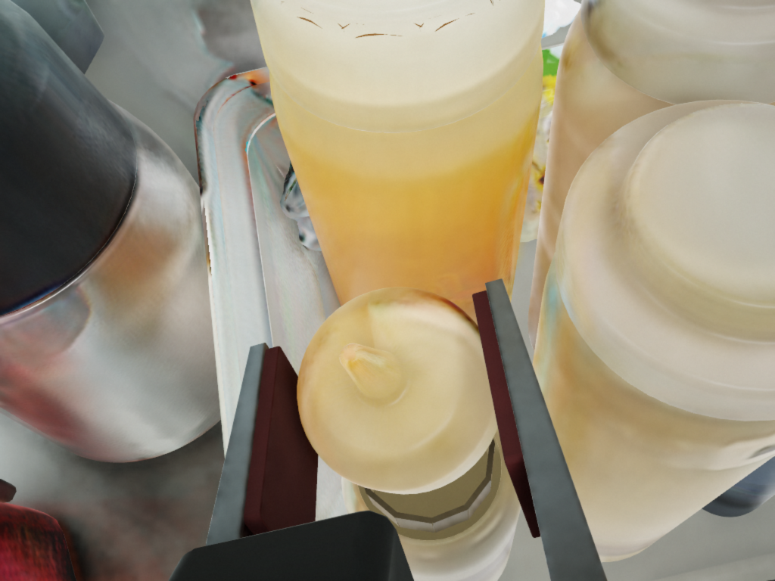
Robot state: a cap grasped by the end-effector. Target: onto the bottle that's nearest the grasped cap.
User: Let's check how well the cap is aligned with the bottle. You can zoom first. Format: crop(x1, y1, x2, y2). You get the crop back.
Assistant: crop(130, 151, 560, 581)
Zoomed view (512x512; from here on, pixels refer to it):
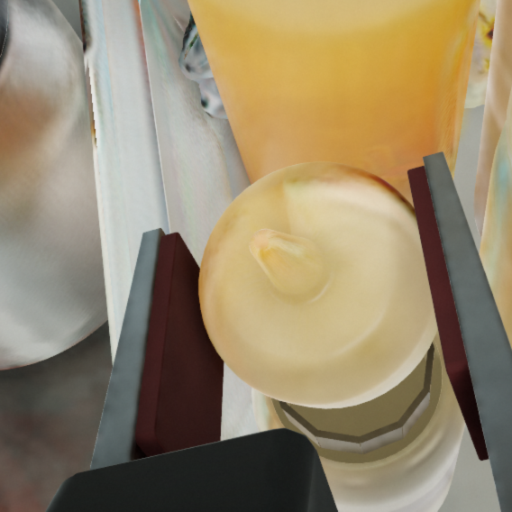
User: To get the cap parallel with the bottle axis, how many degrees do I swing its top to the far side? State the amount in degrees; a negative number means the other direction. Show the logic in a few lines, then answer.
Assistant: Leading end at [330, 290]
30 mm back along its center line: [283, 257]
If it were straight, that would be at [312, 224]
The difference has a component of 22.4 px to the near side
At about 5.96 px/mm, that's 22.4 / 5.96 = 3.8 mm
Its top leans asin(3.8 / 30) = 7° that way, so its leading end points to the far side
Answer: +7
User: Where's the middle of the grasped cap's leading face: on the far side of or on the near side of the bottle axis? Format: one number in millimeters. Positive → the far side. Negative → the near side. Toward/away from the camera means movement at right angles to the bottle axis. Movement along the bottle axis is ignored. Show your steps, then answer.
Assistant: Leading end at [330, 290], bottle at [350, 356]
Gap along the axis ≈ 35.0 mm
Pushed straight on, it lands at [344, 343]
Its miss has a component of 13.9 px to the far side
Scale that way ≈ 4.48 px/mm
Offset = 13.9 / 4.48 = 3.1 mm
Answer: +3.1
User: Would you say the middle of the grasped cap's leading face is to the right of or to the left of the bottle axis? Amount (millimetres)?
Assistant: Left, 0.4 mm
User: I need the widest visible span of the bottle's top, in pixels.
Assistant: 167 px
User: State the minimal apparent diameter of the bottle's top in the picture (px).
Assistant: 160 px
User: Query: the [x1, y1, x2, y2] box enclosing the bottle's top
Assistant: [268, 278, 433, 442]
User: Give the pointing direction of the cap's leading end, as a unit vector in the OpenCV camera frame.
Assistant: [0.26, 0.30, 0.92]
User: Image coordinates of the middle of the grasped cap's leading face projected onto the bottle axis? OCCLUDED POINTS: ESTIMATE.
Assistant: [336, 305]
